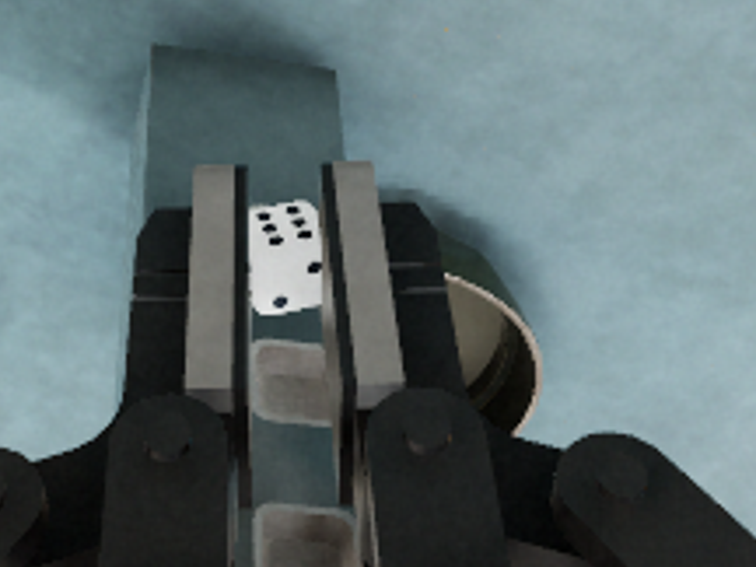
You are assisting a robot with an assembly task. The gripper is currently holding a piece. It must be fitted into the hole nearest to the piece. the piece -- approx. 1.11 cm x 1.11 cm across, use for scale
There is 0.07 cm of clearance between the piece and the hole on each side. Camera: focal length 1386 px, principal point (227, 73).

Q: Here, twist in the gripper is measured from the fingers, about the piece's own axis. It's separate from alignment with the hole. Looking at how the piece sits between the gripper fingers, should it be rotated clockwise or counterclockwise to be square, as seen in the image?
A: Clockwise
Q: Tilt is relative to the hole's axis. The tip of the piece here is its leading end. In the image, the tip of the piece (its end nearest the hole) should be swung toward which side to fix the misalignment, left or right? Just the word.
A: left
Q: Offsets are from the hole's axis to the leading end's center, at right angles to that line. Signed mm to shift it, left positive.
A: -6.0 mm
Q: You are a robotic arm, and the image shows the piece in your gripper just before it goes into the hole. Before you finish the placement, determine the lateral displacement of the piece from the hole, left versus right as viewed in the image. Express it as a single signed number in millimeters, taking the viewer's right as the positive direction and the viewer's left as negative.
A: -6.0 mm
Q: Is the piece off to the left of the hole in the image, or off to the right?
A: It's off to the left.
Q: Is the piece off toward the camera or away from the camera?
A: toward the camera
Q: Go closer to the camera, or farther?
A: Farther.
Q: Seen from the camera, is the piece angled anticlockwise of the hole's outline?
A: Yes
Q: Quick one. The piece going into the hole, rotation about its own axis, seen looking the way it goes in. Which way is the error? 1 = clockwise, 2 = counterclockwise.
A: 2
